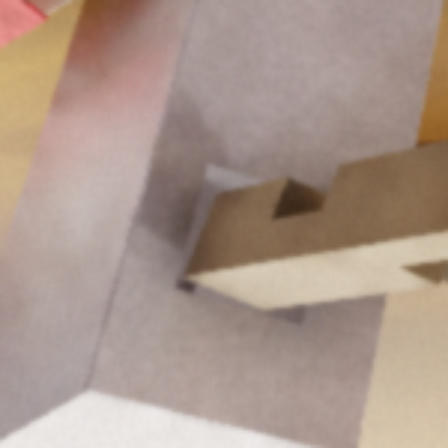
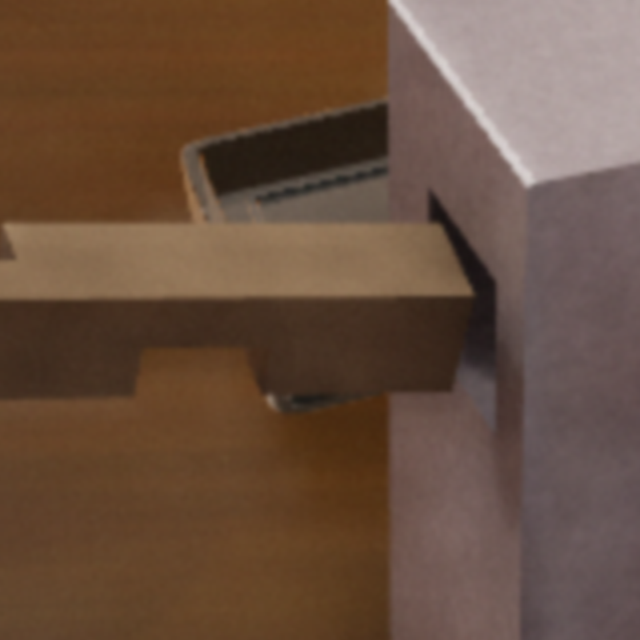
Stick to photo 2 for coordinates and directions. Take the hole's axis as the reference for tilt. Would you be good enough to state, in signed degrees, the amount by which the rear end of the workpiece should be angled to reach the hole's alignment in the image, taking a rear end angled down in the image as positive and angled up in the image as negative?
+10.6°
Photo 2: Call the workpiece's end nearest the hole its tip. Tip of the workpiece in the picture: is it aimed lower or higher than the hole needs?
lower
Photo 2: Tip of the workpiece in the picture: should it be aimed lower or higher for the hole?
higher
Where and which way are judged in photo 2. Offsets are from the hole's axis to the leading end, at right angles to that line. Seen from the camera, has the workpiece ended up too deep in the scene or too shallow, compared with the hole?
Too shallow
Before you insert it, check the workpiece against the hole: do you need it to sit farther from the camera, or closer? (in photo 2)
Farther
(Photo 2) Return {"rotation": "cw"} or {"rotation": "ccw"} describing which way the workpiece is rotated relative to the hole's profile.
{"rotation": "cw"}
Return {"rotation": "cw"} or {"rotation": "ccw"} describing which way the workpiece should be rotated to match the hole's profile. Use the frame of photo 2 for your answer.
{"rotation": "ccw"}
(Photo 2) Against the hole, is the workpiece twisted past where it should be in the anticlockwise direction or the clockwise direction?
clockwise
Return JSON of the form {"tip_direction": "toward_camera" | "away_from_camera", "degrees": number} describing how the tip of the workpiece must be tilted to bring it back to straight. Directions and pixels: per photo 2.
{"tip_direction": "toward_camera", "degrees": 2.2}
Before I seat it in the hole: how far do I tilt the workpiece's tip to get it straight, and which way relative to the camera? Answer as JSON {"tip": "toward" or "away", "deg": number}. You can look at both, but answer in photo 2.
{"tip": "toward", "deg": 2.2}
